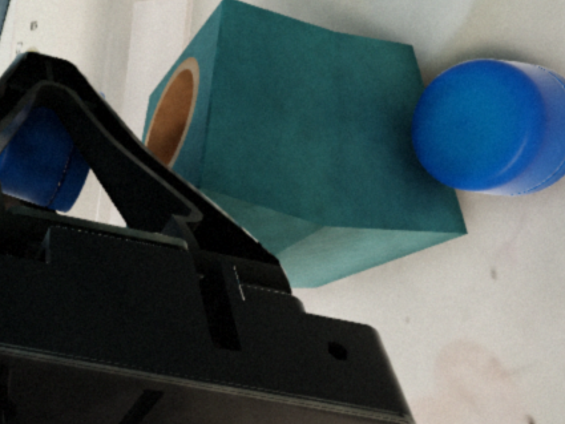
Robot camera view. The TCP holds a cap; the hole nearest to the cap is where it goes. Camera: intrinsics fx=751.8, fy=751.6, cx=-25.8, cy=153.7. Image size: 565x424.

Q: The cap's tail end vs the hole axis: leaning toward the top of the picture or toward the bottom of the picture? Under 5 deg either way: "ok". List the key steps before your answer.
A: Leading end at [83, 152]
10 mm back along its center line: [44, 140]
If it were straight, that would be at [44, 140]
The difference has a component of 0.3 px toward the bottom of the picture
At about 4.17 px/mm, that's 0.3 / 4.17 = 0.1 mm
Its tail end leans asin(0.1 / 10) = 1° that way, so its leading end points toward the top of the picture
So: ok
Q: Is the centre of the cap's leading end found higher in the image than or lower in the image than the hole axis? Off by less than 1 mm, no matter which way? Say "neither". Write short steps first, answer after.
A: Leading end at [83, 152], hole at [167, 125]
Gap along the axis ≈ 23.0 mm
Pushed straight in, it lands at [174, 181]
Its miss has a component of 50.6 px toward the bottom of the picture
Scale that way ≈ 3.93 px/mm
Offset = 50.6 / 3.93 = 12.9 mm
So: lower
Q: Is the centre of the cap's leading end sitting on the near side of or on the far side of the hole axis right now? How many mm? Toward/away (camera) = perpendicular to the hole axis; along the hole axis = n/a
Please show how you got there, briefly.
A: Leading end at [83, 152], hole at [167, 125]
Gap along the axis ≈ 23.0 mm
Pushed straight in, it lands at [174, 181]
Its miss has a component of 23.8 px to the near side
Scale that way ≈ 1.09 px/mm
Offset = 23.8 / 1.09 = 21.8 mm
So: near side, 21.8 mm
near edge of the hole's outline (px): [184, 128]
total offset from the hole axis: 25.2 mm
